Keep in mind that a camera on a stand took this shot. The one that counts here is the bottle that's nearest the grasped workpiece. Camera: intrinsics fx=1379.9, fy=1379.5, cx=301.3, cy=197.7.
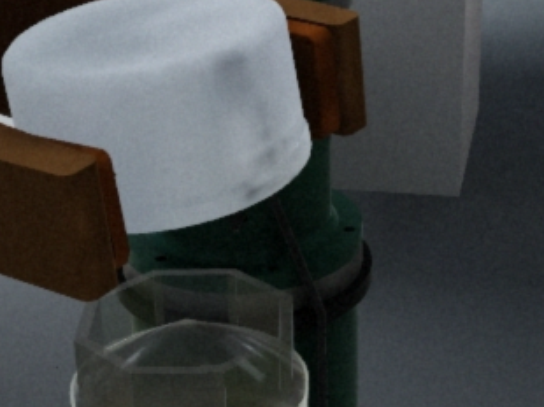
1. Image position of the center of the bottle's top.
(186, 317)
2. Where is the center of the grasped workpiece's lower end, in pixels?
(170, 169)
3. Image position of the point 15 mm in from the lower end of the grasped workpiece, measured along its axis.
(143, 36)
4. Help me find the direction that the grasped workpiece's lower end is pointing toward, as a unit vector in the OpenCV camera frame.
[0.14, 0.89, 0.43]
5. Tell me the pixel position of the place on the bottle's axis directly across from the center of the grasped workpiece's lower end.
(178, 174)
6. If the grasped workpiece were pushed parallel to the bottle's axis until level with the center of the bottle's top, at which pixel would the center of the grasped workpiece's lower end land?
(179, 311)
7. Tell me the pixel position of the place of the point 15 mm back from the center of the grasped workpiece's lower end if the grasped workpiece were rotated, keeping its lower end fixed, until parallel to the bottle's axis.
(162, 33)
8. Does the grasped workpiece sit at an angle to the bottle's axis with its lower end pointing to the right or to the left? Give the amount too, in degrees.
Right, 7 degrees
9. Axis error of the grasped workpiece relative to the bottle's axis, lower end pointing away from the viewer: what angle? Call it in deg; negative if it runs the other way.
1
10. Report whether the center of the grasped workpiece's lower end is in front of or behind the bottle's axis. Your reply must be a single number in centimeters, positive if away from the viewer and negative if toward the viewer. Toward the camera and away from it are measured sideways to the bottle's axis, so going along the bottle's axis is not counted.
0.14
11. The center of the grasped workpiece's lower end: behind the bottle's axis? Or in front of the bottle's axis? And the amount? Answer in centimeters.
Behind, 0.14 cm
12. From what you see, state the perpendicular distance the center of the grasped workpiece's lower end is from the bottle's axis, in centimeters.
0.16 cm
